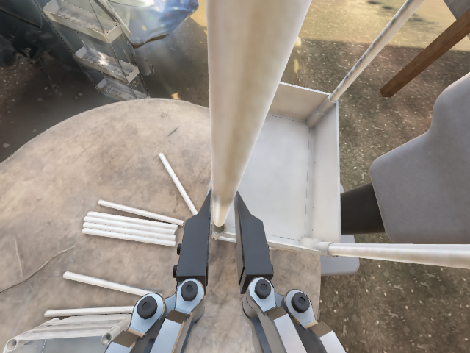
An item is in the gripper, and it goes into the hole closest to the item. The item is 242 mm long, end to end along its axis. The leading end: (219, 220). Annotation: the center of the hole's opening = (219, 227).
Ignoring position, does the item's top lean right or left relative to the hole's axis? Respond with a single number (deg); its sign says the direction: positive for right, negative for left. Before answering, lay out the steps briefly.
Leading end at (219, 220)
50 mm back along its center line: (220, 213)
If it were straight, that would be at (221, 214)
The difference has a component of 0.7 px left
At about 1.02 px/mm, that's 0.7 / 1.02 = 0.7 mm
Its top leans asin(0.7 / 50) = 1° that way, so its leading end points right
Answer: -1
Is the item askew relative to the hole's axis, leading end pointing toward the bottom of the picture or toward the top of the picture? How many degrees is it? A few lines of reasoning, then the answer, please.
Leading end at (219, 220)
50 mm back along its center line: (220, 213)
If it were straight, that would be at (221, 214)
The difference has a component of 1.6 px toward the top of the picture
At about 1.03 px/mm, that's 1.6 / 1.03 = 1.6 mm
Its top leans asin(1.6 / 50) = 2° that way, so its leading end points toward the bottom of the picture
Answer: Down, 2°
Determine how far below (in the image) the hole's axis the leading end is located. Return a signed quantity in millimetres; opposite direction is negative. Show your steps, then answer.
Leading end at (219, 220), hole at (219, 227)
Gap along the axis ≈ 9.7 mm
Pushed straight in, it lands at (218, 221)
Its miss has a component of 6.1 px toward the top of the picture
Scale that way ≈ 0.81 px/mm
Offset = 6.1 / 0.81 = 7.5 mm
Answer: -7.5
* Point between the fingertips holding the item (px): (223, 185)
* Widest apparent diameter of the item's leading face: 12 px
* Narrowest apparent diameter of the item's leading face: 12 px
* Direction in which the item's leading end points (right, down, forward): [-0.10, 0.36, 0.93]
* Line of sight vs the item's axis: 8°
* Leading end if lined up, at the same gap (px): (219, 226)
